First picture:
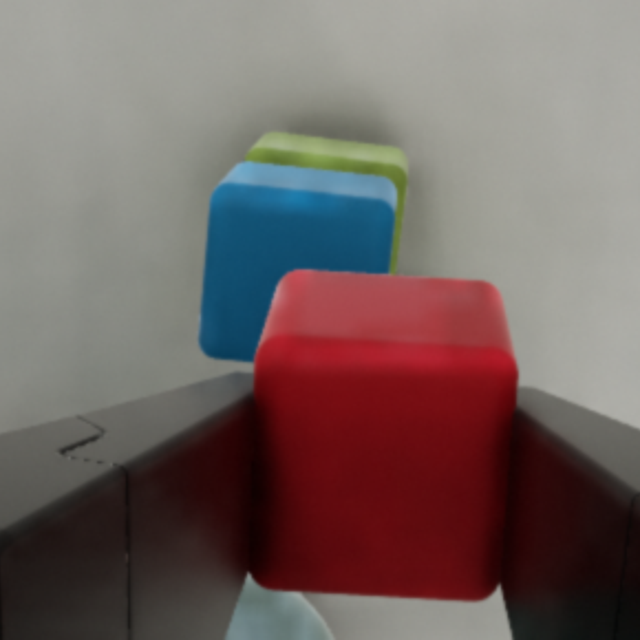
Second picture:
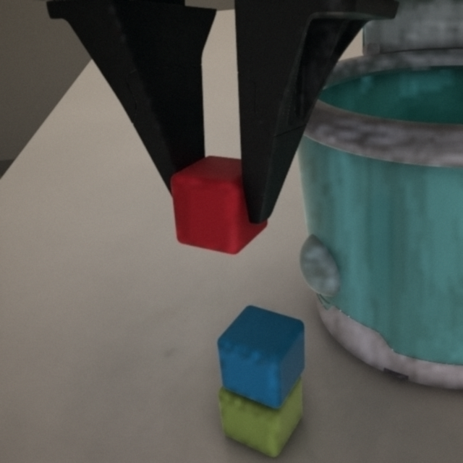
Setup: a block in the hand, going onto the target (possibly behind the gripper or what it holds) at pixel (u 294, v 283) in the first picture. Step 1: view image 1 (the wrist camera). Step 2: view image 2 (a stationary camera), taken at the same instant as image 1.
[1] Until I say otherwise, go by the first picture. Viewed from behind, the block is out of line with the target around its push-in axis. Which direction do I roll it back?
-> Clockwise
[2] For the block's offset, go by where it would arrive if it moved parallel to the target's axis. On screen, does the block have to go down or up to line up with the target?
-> Up
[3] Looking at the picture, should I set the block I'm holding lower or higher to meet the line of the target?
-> higher
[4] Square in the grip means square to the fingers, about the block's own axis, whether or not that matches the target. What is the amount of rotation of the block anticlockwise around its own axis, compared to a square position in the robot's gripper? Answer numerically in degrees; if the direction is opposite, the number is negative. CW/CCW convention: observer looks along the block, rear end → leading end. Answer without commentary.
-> 0
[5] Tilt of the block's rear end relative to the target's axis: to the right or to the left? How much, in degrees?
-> 0°
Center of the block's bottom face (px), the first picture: (384, 379)
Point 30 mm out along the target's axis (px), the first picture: (273, 340)
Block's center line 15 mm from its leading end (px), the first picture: (382, 434)
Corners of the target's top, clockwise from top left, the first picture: (213, 187), (393, 208), (373, 377), (197, 357)
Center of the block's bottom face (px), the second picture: (223, 236)
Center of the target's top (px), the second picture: (260, 328)
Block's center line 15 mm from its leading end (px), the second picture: (221, 197)
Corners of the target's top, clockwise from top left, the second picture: (248, 302), (304, 319), (275, 359), (215, 338)
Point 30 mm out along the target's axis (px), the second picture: (256, 262)
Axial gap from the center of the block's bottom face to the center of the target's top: 37.1 mm
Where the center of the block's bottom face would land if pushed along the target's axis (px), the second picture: (231, 317)
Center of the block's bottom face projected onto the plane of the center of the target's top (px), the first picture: (388, 301)
